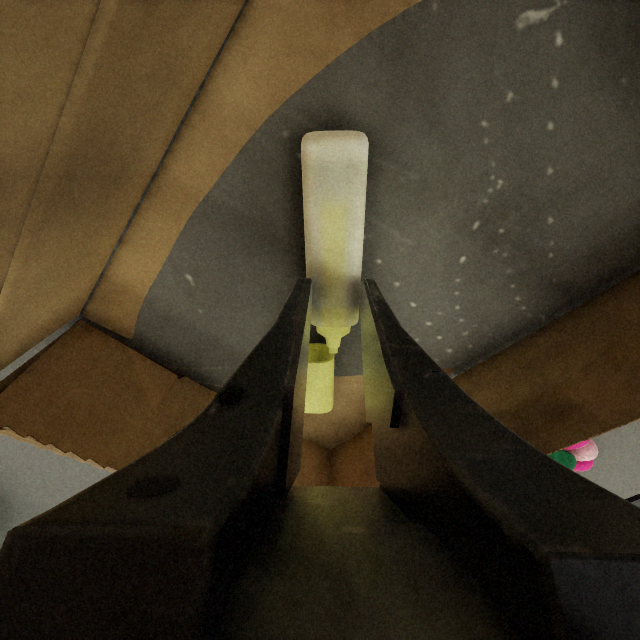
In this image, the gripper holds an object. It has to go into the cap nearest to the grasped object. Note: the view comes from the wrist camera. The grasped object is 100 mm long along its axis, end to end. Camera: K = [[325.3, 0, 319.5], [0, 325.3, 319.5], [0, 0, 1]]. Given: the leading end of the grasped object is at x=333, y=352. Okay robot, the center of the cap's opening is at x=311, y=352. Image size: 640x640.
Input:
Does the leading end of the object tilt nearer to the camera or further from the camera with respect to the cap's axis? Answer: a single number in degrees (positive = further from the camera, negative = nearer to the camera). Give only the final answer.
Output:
1

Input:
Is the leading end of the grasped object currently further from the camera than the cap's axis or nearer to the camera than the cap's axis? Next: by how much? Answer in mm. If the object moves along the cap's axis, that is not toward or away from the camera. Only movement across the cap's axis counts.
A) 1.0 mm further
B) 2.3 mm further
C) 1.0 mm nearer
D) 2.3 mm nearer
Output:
D

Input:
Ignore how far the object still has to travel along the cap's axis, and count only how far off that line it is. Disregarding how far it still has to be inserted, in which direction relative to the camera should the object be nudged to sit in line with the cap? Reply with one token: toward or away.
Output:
away

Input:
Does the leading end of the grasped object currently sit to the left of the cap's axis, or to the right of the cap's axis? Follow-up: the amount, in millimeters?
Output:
11.1 mm right

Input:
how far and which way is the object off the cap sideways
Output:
11.1 mm right
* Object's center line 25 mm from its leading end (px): x=333, y=313
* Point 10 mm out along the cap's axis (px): x=311, y=338
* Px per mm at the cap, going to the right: 1.9
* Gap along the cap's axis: 1.8 mm
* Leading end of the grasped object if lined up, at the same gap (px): x=311, y=350
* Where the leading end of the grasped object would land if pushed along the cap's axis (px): x=333, y=355
